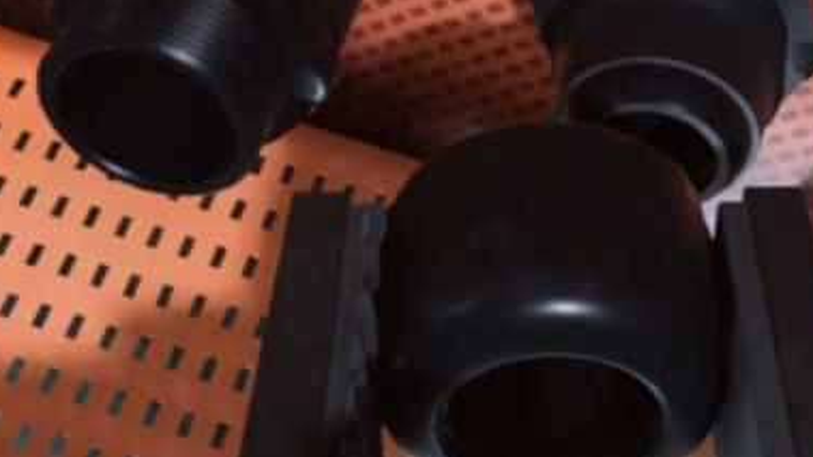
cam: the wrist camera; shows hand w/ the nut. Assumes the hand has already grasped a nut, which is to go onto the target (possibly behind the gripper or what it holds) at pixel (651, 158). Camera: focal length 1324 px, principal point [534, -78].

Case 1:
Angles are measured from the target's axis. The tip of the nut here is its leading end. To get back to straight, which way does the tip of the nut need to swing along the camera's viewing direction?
Toward the camera
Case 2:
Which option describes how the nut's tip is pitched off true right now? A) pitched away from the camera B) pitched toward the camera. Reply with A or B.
A
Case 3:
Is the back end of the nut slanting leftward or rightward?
It slants rightward.
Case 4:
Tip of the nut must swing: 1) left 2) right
2
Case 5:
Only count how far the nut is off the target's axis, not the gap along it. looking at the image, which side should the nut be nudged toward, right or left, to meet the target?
right
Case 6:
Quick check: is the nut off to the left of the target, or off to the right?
It's off to the left.
